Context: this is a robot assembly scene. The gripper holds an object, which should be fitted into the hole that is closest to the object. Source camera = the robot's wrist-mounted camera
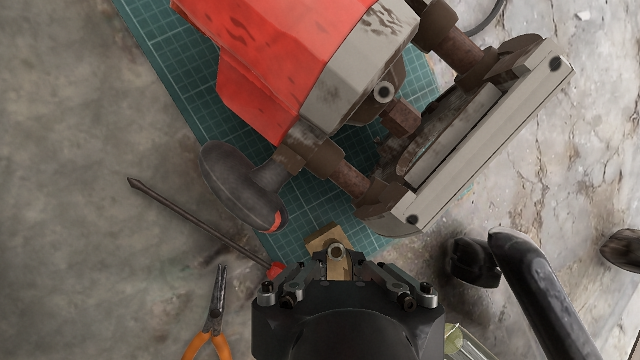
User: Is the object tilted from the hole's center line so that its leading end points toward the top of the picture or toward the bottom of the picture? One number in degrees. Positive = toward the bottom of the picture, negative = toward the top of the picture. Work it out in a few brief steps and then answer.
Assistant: Leading end at x=335, y=249
10 mm back along its center line: x=336, y=251
If it were straight, that would be at x=336, y=250
The difference has a component of 1.1 px toward the bottom of the picture
At about 1.09 px/mm, that's 1.1 / 1.09 = 1.0 mm
Its tail end leans asin(1.0 / 10) = 6° that way, so its leading end points toward the top of the picture
=> -6
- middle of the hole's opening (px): x=332, y=247
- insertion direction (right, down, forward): [-0.03, 0.22, 0.98]
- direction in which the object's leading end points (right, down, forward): [0.02, 0.12, 0.99]
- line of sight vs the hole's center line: 6°
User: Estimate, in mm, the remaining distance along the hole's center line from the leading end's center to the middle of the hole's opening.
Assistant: Hard to tell from nearly end-on: about 2 to 28 mm. A side view would settle it.
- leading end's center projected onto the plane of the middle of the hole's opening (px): x=335, y=249
